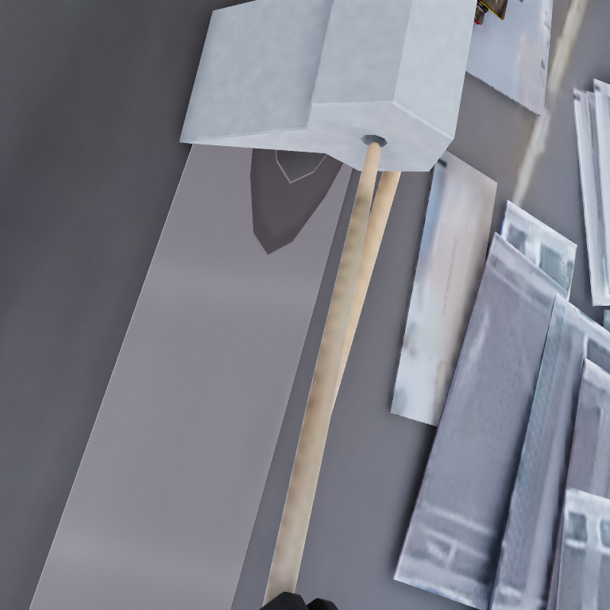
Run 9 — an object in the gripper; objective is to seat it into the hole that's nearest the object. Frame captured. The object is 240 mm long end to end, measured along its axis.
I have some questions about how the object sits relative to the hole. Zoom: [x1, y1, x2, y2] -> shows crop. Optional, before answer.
[300, 100, 460, 260]
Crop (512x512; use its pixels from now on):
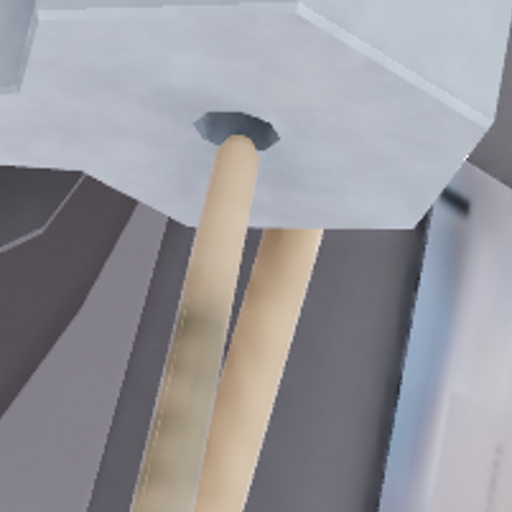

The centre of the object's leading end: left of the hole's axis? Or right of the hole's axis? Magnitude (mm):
0.4 mm right

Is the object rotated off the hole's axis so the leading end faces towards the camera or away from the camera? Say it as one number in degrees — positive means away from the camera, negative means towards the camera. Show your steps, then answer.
If it were straight, the object would be seen about 64° from end-on
It's seen about 56° from end-on
Its rear end leans 64 - 56 = 8° towards the camera, so its leading end points away from the camera
Answer: +8

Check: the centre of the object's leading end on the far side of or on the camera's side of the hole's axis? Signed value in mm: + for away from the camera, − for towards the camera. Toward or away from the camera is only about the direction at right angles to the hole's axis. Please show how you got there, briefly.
Leading end at [240, 143], hole at [236, 131]
Gap along the axis ≈ 2.0 mm
Pushed straight in, it lands at [244, 117]
Its miss has a component of 15.1 px towards the camera
Scale that way ≈ 6.3 px/mm
Offset = 15.1 / 6.3 = 2.4 mm
Answer: -2.4
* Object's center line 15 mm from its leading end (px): [201, 324]
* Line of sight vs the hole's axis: 64°
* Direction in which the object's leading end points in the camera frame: [0.21, -0.91, 0.35]
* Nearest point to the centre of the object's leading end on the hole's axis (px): [231, 156]
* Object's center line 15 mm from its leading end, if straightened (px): [202, 337]
